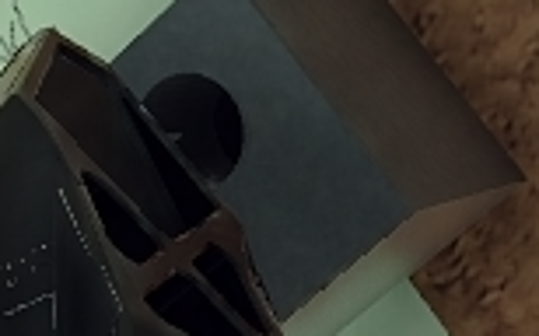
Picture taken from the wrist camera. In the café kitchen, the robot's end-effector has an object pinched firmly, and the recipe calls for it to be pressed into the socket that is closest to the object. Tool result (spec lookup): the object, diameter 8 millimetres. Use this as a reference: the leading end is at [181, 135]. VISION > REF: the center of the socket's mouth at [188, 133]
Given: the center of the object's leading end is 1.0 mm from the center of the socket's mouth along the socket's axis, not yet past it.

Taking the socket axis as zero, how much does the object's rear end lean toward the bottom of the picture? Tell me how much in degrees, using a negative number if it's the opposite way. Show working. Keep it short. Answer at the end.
Leading end at [181, 135]
10 mm back along its center line: [108, 152]
If it were straight, that would be at [120, 144]
The difference has a component of 6.4 px toward the bottom of the picture
At about 13.47 px/mm, that's 6.4 / 13.47 = 0.5 mm
Its rear end leans asin(0.5 / 10) = 3° that way, so its leading end points toward the top of the picture
Final answer: 3
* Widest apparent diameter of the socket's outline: 121 px
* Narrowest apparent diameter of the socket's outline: 107 px
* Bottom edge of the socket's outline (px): [198, 193]
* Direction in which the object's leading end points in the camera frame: [0.57, -0.15, 0.81]
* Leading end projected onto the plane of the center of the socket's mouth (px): [186, 134]
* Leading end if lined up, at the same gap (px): [183, 134]
